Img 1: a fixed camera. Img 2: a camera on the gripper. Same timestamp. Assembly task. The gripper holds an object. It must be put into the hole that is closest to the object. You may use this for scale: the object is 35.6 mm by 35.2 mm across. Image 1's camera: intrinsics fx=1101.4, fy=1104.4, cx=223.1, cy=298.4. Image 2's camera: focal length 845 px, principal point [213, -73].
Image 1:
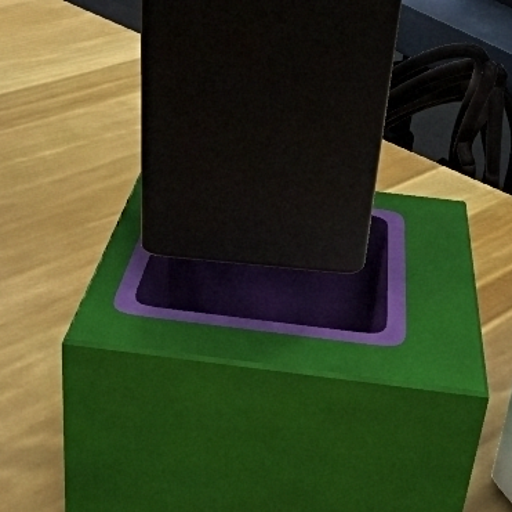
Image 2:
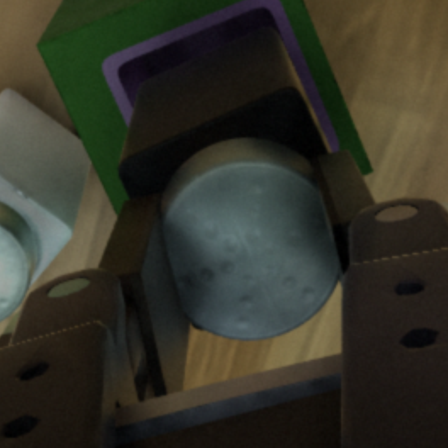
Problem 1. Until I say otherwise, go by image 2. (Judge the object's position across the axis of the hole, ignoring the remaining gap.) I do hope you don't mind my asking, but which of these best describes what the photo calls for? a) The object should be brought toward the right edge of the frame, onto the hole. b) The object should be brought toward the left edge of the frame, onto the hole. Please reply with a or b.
b
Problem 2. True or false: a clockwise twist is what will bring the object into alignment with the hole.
True
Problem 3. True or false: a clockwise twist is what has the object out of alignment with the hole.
False
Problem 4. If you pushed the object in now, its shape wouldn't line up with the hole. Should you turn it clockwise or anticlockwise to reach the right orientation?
Turn it clockwise.
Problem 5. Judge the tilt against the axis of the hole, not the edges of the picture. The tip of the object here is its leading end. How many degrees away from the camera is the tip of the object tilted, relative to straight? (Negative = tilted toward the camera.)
4°
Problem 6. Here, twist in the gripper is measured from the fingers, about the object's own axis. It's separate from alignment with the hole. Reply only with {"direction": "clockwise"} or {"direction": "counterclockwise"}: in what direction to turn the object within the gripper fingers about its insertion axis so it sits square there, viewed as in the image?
{"direction": "clockwise"}
